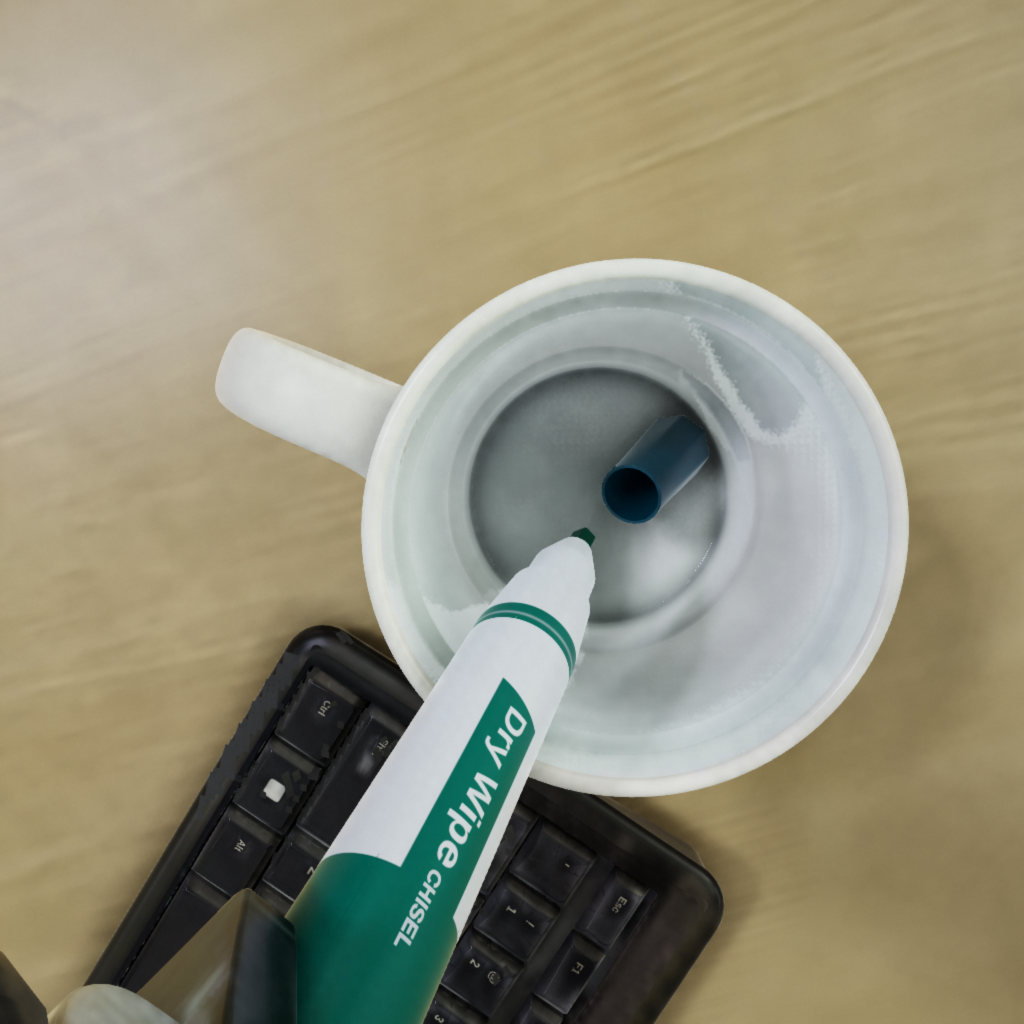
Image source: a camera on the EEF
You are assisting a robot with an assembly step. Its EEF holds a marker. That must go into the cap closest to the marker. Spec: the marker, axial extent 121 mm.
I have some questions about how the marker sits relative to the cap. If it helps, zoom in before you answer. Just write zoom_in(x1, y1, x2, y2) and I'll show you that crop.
zoom_in(480, 420, 680, 620)
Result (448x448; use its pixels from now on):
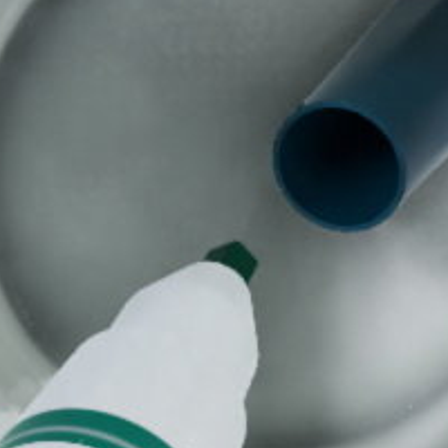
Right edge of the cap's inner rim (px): (399,179)
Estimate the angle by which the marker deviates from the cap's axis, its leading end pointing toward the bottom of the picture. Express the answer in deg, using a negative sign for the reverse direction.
-5
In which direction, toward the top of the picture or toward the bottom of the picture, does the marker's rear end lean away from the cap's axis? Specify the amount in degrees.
Down, 5°
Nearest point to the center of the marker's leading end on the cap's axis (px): (226,284)
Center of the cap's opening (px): (338,167)
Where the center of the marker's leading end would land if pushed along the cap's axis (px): (342,140)
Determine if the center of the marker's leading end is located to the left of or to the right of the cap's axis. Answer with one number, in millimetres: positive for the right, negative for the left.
0.2
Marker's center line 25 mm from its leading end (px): (144,413)
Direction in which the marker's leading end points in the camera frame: [0.34, -0.48, 0.81]
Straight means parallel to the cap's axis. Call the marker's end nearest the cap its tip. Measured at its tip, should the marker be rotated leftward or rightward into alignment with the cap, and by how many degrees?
Rightward, 7°
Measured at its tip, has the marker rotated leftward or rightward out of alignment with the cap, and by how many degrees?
Leftward, 7°
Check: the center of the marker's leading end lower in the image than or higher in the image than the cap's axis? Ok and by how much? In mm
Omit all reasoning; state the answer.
Higher, 3.1 mm
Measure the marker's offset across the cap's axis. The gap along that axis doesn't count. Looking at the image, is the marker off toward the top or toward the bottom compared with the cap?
It's off toward the top of the image.
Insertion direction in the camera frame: [0.46, -0.38, 0.80]
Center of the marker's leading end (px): (230,254)
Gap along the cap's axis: 29.0 mm
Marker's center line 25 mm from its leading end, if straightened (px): (106,381)
